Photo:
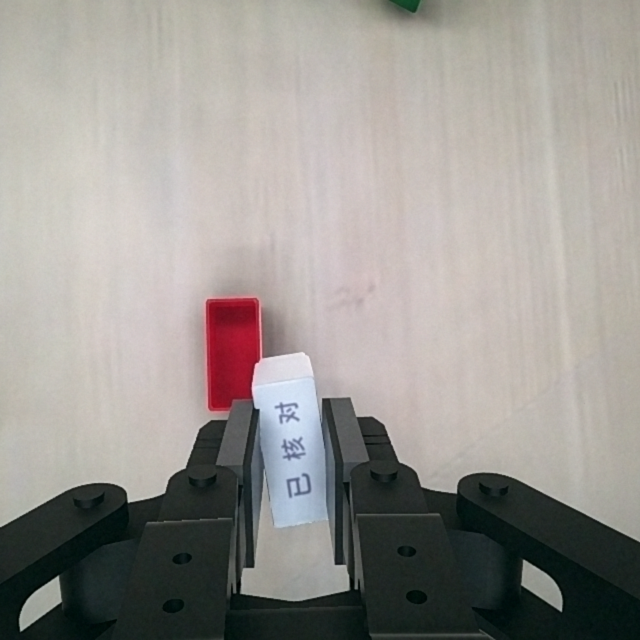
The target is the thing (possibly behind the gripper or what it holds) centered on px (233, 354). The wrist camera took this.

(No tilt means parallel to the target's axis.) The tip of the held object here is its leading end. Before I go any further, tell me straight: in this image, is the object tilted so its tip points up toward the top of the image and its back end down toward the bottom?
Yes
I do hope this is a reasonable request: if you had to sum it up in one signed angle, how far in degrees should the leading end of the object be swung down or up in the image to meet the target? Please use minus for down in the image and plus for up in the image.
-5.0°
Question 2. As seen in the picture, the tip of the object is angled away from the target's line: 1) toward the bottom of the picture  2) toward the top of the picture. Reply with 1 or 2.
2
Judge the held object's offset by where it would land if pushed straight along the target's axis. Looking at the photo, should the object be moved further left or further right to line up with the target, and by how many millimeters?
Further left, 18.6 mm
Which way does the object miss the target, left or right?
right
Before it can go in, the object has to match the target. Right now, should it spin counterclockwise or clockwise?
clockwise
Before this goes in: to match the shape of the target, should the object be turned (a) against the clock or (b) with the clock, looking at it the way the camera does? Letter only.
b
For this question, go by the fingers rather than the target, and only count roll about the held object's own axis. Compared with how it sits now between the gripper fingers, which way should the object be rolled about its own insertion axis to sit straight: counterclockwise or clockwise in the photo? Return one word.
clockwise
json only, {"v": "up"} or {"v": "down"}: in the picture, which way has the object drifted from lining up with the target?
{"v": "down"}
